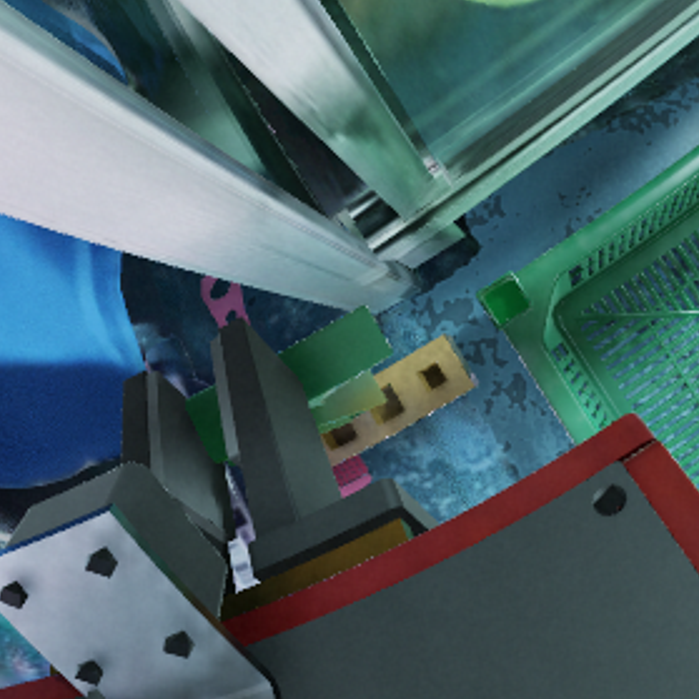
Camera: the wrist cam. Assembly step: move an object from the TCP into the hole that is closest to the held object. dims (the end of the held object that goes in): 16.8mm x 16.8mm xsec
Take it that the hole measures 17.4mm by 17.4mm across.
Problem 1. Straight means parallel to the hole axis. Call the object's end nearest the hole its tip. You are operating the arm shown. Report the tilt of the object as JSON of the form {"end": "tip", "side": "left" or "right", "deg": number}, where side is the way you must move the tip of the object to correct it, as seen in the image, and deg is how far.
{"end": "tip", "side": "right", "deg": 5}

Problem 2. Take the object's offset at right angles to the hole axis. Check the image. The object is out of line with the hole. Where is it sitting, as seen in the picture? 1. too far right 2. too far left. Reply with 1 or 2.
2

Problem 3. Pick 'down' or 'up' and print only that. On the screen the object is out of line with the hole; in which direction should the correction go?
down
